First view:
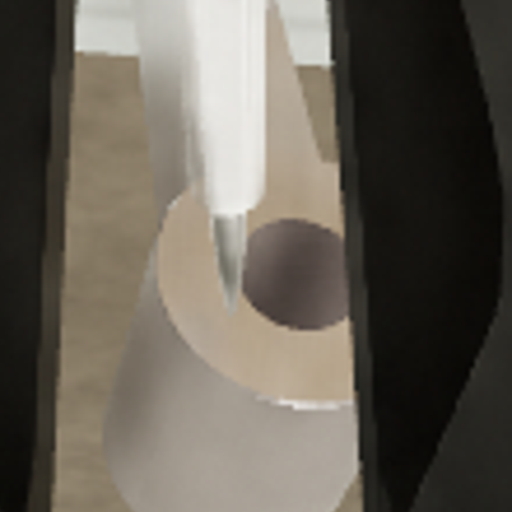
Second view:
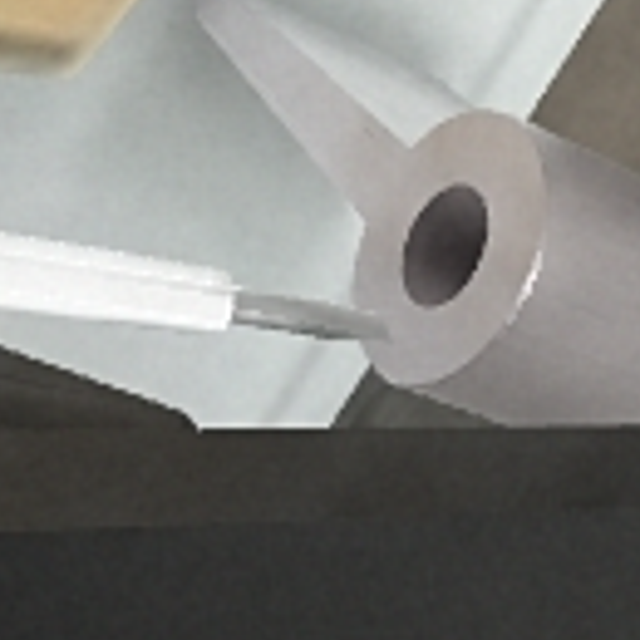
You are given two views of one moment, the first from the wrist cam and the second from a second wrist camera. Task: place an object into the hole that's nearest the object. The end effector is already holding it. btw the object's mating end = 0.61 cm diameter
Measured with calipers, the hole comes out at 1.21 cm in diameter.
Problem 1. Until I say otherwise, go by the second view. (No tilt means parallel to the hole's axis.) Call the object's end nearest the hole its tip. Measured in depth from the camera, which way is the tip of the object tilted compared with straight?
Toward the camera

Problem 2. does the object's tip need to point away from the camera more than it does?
yes

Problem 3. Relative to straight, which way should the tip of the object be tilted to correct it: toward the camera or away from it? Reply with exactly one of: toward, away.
away

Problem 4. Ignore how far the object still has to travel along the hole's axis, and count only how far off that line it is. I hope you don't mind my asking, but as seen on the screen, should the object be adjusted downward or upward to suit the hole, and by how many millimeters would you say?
Upward, 9 mm

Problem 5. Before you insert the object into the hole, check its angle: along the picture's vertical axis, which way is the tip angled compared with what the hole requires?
Up

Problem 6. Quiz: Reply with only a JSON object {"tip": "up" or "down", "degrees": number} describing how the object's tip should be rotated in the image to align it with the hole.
{"tip": "down", "degrees": 11}

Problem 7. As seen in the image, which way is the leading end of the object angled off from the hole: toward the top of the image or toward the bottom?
top
